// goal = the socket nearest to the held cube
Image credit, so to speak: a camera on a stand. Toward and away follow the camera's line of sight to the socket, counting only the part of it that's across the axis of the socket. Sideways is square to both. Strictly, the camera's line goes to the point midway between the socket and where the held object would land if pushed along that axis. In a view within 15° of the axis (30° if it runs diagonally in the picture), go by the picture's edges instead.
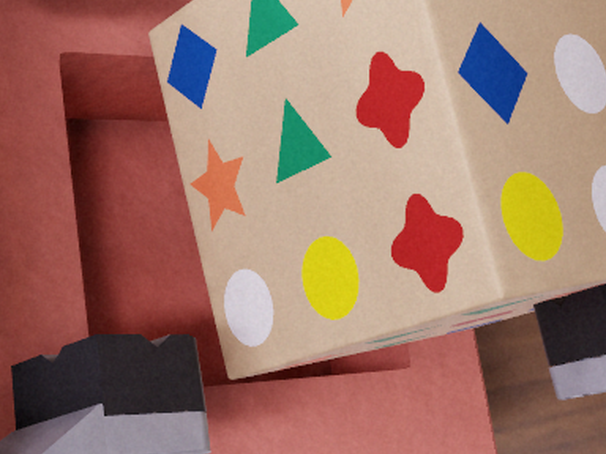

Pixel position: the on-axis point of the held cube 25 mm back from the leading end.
[421, 145]
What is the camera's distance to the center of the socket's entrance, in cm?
20.7 cm
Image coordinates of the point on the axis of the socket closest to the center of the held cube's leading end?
[265, 196]
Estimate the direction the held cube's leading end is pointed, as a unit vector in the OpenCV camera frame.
[-0.64, 0.26, 0.72]
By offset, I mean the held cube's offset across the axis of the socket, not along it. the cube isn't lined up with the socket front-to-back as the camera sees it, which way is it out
back, away from the camera
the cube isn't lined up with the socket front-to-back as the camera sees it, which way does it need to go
forward, toward the camera
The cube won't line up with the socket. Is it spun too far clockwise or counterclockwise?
It's spun 8° too far counterclockwise.
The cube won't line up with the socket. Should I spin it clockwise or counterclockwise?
Spin it 8° clockwise.
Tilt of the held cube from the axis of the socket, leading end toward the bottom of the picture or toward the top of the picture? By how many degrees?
8 degrees up
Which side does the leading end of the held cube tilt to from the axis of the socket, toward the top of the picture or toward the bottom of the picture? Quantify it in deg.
8 degrees up
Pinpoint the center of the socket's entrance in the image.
[241, 215]
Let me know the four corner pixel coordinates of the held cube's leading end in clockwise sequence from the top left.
[144, 31], [394, 39], [470, 329], [225, 381]
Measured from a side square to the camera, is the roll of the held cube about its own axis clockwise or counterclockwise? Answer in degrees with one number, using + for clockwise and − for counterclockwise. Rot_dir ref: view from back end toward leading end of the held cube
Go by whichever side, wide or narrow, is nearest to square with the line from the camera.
14
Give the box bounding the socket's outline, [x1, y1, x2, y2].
[57, 51, 412, 396]
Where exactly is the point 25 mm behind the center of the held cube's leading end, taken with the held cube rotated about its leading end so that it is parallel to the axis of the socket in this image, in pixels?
[393, 139]
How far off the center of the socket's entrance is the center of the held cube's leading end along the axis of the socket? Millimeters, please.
10 mm
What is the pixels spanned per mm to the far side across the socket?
5.0
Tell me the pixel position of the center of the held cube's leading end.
[319, 191]
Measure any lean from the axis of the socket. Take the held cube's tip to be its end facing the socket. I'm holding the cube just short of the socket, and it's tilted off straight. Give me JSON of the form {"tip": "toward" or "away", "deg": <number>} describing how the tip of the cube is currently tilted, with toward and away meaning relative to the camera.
{"tip": "toward", "deg": 10}
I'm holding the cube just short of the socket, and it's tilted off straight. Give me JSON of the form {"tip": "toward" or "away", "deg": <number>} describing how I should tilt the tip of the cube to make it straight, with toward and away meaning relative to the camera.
{"tip": "away", "deg": 10}
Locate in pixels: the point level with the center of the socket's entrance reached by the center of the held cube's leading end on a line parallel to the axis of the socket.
[294, 210]
